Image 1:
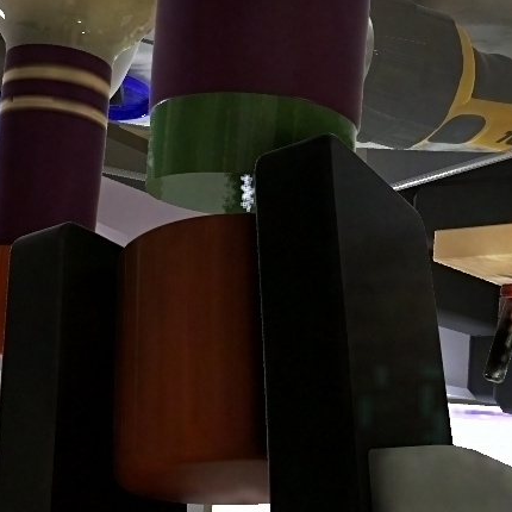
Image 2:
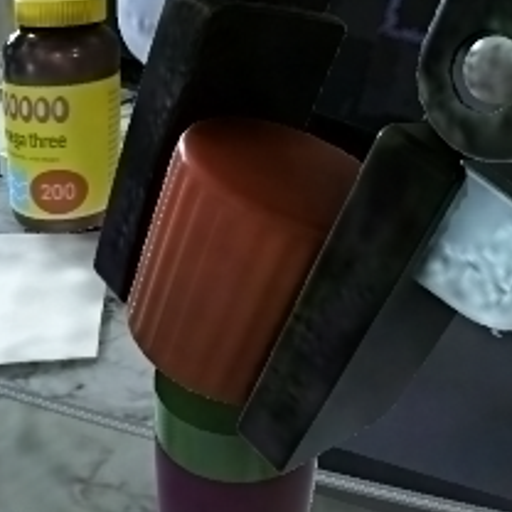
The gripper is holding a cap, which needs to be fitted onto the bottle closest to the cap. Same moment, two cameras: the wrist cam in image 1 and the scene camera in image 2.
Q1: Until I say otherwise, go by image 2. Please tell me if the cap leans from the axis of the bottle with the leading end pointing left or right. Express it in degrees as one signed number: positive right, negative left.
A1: -16

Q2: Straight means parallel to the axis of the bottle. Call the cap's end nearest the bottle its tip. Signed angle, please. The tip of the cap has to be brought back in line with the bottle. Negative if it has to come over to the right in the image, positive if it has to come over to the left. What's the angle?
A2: -16°

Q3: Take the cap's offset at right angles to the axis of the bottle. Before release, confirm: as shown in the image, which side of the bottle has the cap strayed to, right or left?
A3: Left

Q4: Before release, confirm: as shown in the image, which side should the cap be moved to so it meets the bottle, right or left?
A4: Right

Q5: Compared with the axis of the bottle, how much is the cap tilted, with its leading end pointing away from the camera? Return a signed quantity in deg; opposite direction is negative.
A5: 3

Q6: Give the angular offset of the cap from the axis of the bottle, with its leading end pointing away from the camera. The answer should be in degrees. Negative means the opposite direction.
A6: 3
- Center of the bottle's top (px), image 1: (247, 199)
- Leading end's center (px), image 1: (237, 264)
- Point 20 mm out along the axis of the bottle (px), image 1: (231, 401)
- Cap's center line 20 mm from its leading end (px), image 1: (242, 464)
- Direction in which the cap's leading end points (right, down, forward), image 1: [-0.03, -0.91, 0.41]
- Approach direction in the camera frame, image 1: [0.08, -0.98, 0.16]
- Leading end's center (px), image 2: (227, 331)
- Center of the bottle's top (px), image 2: (239, 376)
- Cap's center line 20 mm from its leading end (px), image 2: (291, 183)
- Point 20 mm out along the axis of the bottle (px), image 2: (248, 227)
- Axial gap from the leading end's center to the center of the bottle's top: 6 mm
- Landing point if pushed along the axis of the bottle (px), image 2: (225, 374)
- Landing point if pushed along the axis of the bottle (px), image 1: (242, 201)

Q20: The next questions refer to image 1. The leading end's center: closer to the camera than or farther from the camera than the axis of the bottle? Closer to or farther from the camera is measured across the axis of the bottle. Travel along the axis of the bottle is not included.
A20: Farther
